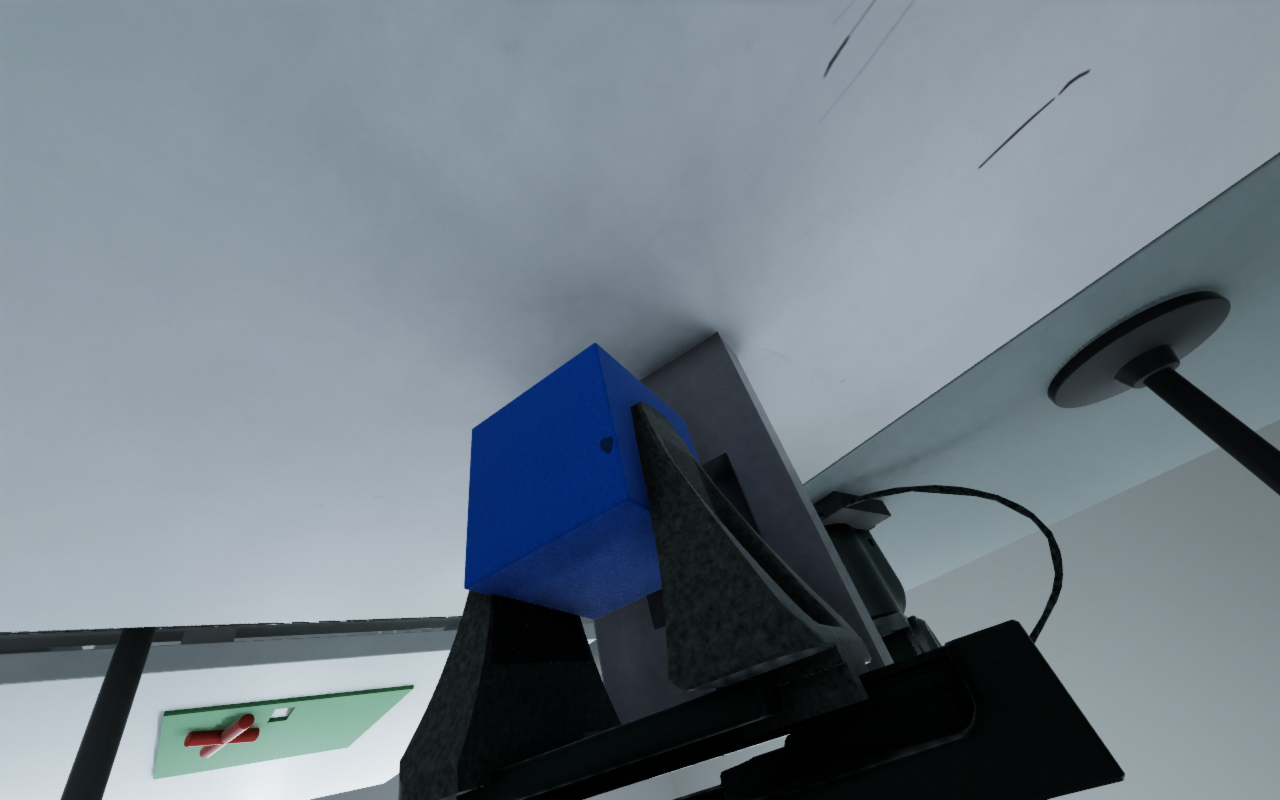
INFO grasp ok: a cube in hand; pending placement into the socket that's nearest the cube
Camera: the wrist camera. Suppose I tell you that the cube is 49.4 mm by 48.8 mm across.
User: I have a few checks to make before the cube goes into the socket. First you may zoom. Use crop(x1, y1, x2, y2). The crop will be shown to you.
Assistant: crop(450, 350, 900, 800)
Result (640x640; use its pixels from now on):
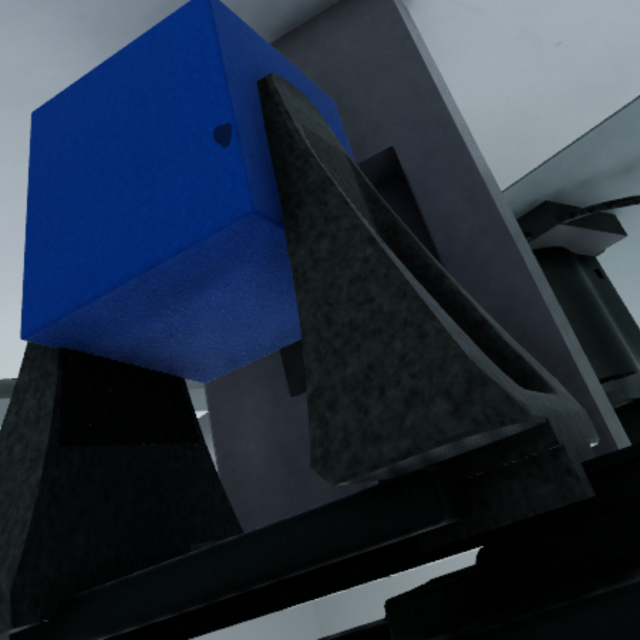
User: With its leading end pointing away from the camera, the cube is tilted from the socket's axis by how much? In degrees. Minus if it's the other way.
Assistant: -3
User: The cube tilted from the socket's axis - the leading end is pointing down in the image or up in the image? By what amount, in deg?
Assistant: Down, 1°
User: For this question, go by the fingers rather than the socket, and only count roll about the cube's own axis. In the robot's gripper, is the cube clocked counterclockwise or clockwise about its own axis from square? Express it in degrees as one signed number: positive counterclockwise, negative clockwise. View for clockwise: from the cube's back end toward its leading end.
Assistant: 0
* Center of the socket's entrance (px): [344, 266]
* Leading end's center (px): [274, 235]
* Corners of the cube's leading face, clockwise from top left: [181, 191], [335, 100], [402, 294], [206, 385]
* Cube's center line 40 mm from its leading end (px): [155, 170]
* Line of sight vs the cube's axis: 39°
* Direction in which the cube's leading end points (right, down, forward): [0.56, 0.47, 0.68]
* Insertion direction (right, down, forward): [0.53, 0.43, 0.73]
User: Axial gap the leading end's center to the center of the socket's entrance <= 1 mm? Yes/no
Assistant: No
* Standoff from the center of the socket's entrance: 34.5 mm
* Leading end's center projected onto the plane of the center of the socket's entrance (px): [343, 268]
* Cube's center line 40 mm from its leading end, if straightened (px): [160, 179]
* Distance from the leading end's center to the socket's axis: 0.6 mm
